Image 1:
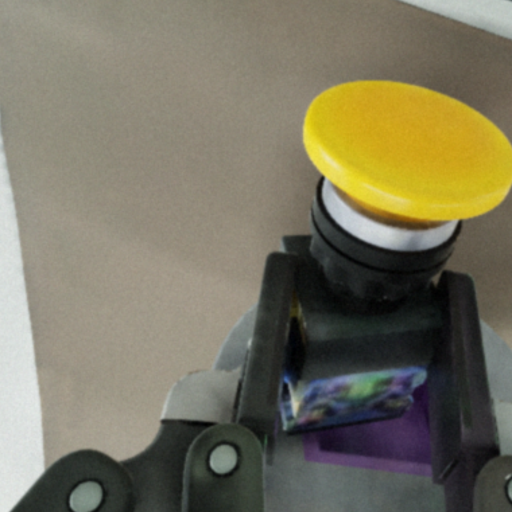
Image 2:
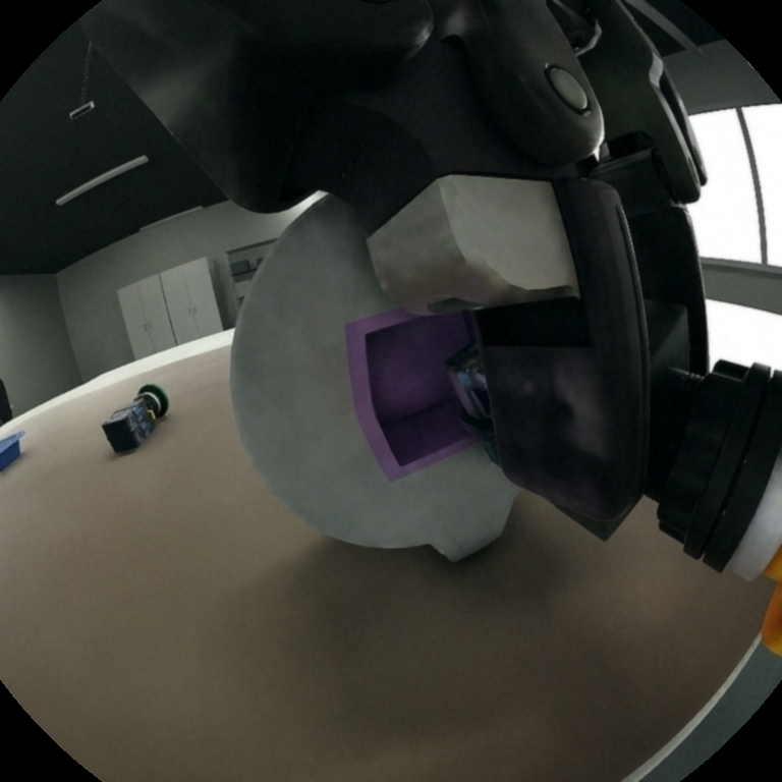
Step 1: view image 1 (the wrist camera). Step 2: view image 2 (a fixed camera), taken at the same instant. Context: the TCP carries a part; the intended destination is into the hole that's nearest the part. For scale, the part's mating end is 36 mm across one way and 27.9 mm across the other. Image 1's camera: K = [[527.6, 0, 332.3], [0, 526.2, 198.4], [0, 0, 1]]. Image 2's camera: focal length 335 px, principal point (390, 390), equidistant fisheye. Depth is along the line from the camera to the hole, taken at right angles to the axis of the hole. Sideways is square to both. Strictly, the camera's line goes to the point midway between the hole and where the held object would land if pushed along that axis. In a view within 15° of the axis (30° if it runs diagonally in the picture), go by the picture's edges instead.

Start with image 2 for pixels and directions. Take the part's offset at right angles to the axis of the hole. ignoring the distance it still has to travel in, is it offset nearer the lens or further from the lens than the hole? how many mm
further from the lens, 14.4 mm
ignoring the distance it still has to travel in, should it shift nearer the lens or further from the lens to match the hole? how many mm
nearer the lens, 14.4 mm
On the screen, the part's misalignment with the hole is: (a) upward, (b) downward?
(a) upward
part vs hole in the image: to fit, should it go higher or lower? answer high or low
low
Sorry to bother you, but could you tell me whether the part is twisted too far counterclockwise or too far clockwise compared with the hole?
Counterclockwise
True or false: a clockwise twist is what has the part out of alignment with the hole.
False
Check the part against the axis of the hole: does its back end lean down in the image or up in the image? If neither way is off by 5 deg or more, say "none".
none
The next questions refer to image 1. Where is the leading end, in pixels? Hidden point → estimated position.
(332, 376)
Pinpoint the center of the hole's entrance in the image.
(387, 400)
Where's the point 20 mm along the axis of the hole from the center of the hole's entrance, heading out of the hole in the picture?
(408, 355)
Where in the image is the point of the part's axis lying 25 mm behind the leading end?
(352, 317)
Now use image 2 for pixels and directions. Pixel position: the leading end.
(511, 375)
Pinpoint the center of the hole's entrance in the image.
(455, 379)
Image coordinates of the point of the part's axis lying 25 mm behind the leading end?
(595, 405)
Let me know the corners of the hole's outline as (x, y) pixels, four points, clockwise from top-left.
(353, 337), (512, 291), (524, 409), (391, 471)
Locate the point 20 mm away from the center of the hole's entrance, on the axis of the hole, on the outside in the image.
(515, 407)
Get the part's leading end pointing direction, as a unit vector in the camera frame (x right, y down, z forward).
[-0.37, -0.26, 0.89]
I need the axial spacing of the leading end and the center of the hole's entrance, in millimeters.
1.3
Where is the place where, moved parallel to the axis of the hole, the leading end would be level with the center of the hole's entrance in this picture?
(508, 373)
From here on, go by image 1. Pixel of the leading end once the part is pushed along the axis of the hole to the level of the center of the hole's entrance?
(331, 379)
